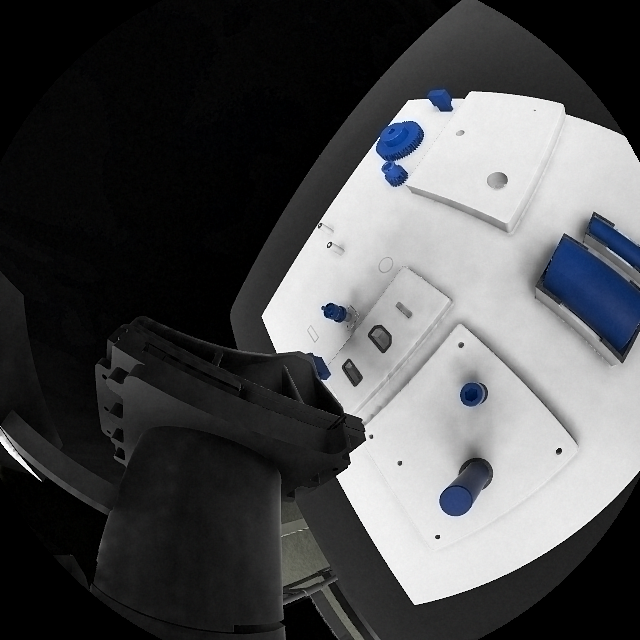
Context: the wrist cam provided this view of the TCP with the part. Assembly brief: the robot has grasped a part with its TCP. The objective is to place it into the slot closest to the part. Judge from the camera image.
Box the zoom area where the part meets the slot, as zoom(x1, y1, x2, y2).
zoom(300, 310, 400, 410)
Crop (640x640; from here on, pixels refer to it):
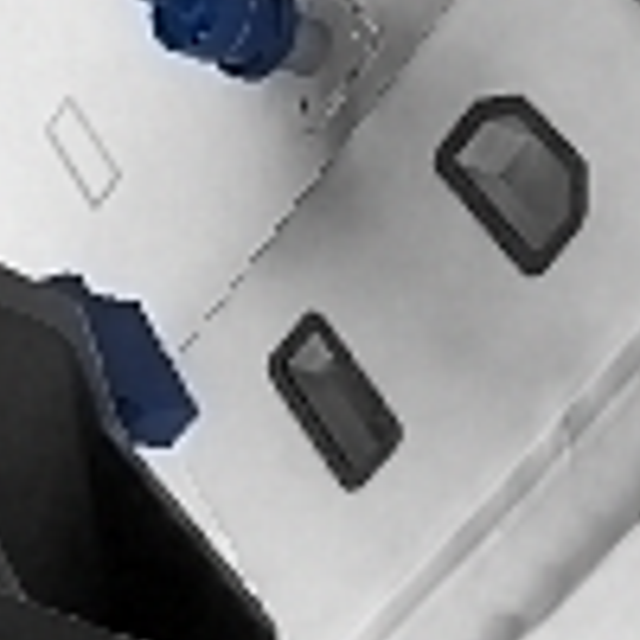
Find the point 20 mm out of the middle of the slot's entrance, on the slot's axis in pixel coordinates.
(221, 383)
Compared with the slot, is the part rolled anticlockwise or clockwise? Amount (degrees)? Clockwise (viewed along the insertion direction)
2.8 degrees clockwise
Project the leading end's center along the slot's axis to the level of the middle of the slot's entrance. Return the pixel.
(275, 392)
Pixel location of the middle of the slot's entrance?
(331, 399)
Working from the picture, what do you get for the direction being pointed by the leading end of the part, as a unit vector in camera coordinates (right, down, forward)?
[0.73, 0.23, 0.64]
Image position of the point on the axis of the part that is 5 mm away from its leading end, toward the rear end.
(122, 370)
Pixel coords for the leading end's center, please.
(153, 374)
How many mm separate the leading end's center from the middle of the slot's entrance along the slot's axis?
21.9 mm
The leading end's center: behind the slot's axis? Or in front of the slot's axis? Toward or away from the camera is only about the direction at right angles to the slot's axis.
Behind
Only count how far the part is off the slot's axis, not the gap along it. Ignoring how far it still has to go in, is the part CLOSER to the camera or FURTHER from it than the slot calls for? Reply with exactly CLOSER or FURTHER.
FURTHER
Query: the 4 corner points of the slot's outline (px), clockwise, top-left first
(312, 325), (388, 434), (351, 475), (278, 366)
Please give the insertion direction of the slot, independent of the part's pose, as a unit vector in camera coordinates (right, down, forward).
[0.73, 0.24, 0.63]
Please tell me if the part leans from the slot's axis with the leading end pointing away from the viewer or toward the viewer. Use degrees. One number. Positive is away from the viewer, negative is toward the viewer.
0.3
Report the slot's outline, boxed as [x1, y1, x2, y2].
[278, 325, 388, 475]
